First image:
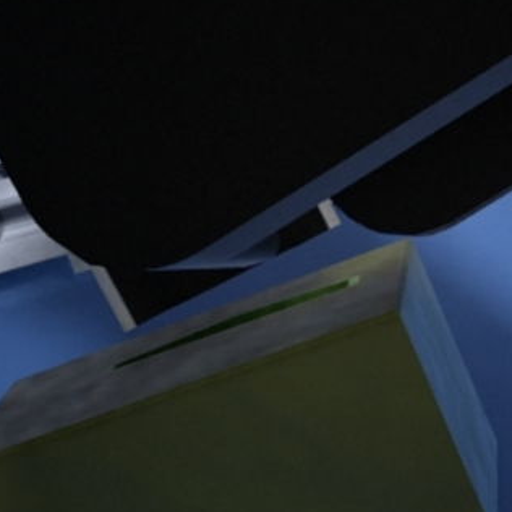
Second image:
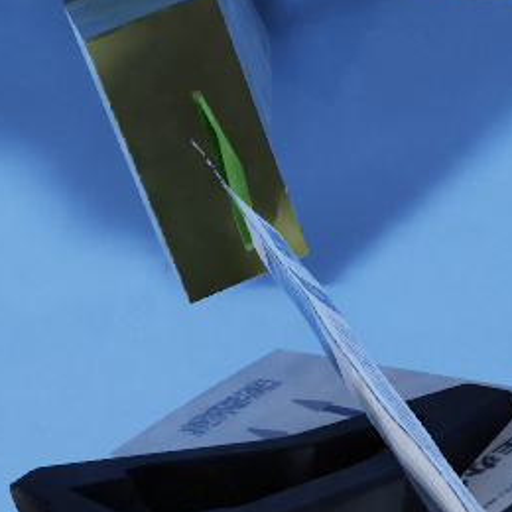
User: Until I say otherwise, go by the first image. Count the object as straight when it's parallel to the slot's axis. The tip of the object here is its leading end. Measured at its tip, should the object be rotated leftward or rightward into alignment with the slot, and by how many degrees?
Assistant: Leftward, 3.1°

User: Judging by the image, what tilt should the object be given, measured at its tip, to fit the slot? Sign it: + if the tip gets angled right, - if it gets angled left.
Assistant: -3.1°

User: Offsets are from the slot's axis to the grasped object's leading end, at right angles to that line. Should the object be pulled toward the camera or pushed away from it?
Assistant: pushed

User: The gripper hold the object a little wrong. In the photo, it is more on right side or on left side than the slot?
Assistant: Right side

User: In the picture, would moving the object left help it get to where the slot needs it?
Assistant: Yes

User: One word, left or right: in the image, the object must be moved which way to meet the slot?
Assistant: left
